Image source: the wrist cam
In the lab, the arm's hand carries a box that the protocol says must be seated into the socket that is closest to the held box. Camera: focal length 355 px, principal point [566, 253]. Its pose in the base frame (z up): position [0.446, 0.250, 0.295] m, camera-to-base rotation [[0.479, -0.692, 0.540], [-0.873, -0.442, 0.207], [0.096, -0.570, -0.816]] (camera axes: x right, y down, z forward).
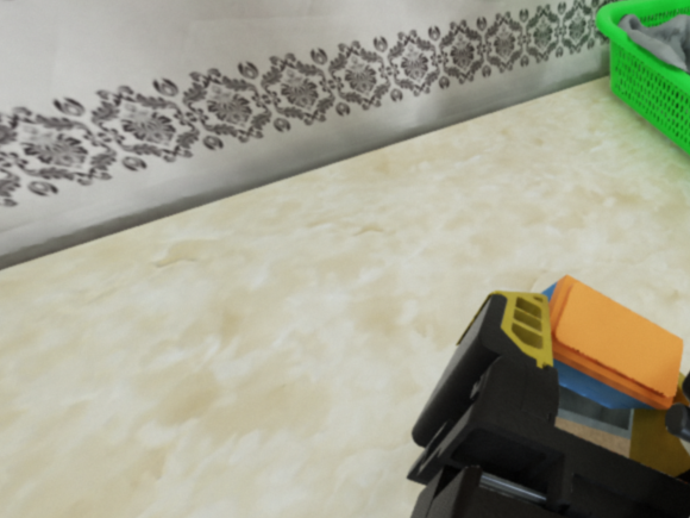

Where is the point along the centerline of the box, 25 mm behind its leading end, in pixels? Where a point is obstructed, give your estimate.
[592, 348]
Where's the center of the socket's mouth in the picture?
[580, 376]
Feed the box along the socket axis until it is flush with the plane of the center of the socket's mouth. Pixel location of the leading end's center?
[568, 355]
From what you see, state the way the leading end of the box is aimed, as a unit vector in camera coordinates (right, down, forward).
[-0.43, 0.36, 0.83]
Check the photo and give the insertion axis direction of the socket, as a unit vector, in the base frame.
[0.00, 0.40, -0.92]
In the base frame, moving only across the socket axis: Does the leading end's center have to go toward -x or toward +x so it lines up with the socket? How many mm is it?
-x, 4.9 mm
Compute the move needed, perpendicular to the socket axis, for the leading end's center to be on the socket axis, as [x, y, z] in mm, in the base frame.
[-4.9, -11.1, -4.8]
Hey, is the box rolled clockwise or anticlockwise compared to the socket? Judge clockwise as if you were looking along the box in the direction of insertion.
clockwise
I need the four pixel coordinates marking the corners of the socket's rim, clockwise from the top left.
[533, 322], [637, 363], [628, 430], [512, 392]
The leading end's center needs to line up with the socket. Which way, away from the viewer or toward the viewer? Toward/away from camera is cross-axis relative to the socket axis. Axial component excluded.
away
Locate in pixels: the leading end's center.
[569, 355]
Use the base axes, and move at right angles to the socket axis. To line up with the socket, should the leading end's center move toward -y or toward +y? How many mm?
-y, 11.1 mm
